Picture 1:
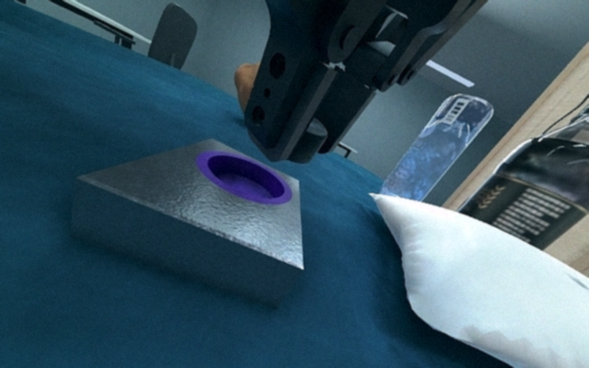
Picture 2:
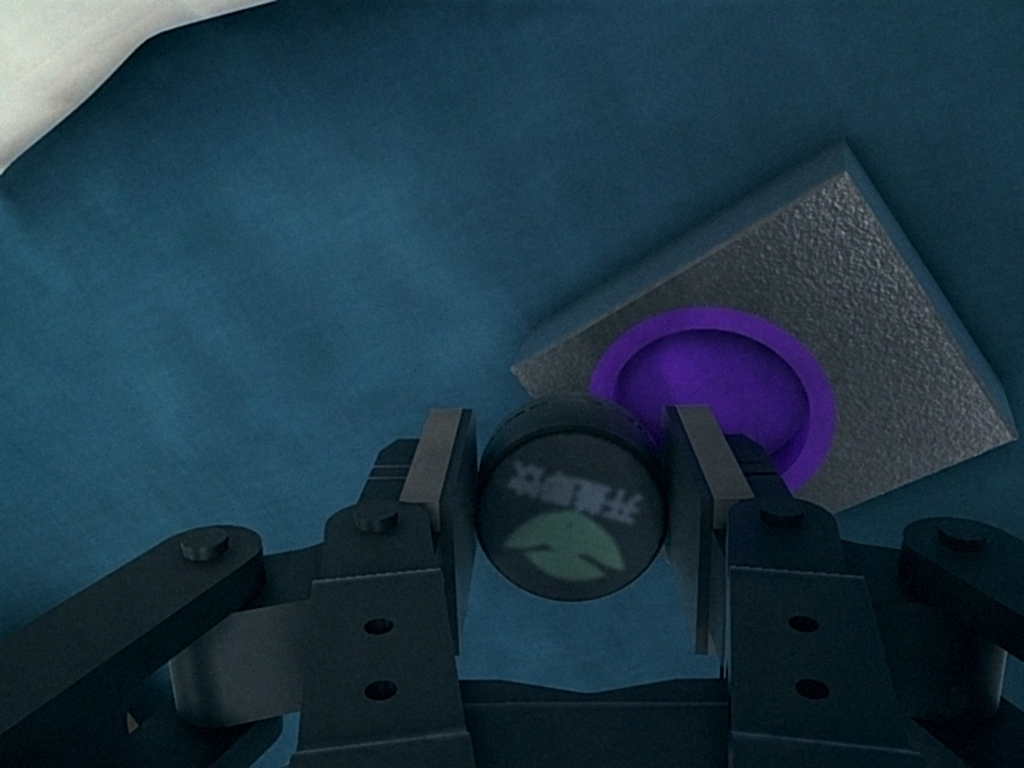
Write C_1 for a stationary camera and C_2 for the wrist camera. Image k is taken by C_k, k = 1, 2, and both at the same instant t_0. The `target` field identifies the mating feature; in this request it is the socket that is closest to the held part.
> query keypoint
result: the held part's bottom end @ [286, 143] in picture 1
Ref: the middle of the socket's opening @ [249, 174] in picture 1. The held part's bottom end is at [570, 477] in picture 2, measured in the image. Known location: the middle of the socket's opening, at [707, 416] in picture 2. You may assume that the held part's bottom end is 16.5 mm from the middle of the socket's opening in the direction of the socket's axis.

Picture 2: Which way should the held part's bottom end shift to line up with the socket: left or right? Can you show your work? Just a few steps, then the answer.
Leading end at [570, 477], socket at [707, 416]
Gap along the axis ≈ 16.5 mm
Pushed straight in, it lands at [589, 423]
Its miss has a component of 113.0 px left
Scale that way ≈ 5.79 px/mm
Offset = 113.0 / 5.79 = 19.5 mm
So: right
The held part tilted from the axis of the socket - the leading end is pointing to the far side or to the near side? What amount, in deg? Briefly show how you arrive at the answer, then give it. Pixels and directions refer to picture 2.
Leading end at [570, 477]
10 mm back along its center line: [570, 504]
If it were straight, that would be at [557, 515]
The difference has a component of 11.9 px to the near side
At about 5.0 px/mm, that's 11.9 / 5.0 = 2.4 mm
Its back end leans asin(2.4 / 10) = 14° that way, so its leading end points to the far side
So: 14° to the far side
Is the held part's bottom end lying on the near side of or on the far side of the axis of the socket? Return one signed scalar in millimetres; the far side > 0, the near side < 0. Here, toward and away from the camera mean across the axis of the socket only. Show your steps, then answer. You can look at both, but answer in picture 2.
Picture 2: leading end at [570, 477], socket at [707, 416]
Picture 1: leading end at [286, 143], socket at [249, 174]
Let g be the gap along the axis, d the offset away from picture 2's camera, and s the offset to the right in picture 2
s ≈ -19.5 mm
In picture 2 it looks 13.5 mm out along the axis: 0.54 g + 0.84 d + 0.09 s = 13.5
In picture 1 it looks 22.0 mm out along the axis: 0.93 g + 0.3 d - 0.23 s = 22.0
Solving: g = 16.4 mm, d = 7.6 mm
So: 7.6
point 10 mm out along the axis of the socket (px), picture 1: [258, 154]
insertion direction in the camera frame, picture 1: [-0.46, 0.83, 0.32]
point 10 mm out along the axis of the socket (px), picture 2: [702, 449]
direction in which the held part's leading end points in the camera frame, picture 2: [0.05, -0.33, 0.94]
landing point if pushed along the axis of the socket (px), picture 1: [273, 171]
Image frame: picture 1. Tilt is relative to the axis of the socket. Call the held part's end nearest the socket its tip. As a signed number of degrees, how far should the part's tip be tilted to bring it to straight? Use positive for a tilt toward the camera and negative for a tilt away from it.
+17°
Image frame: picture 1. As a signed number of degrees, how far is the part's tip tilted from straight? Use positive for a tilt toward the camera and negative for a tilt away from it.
-17°
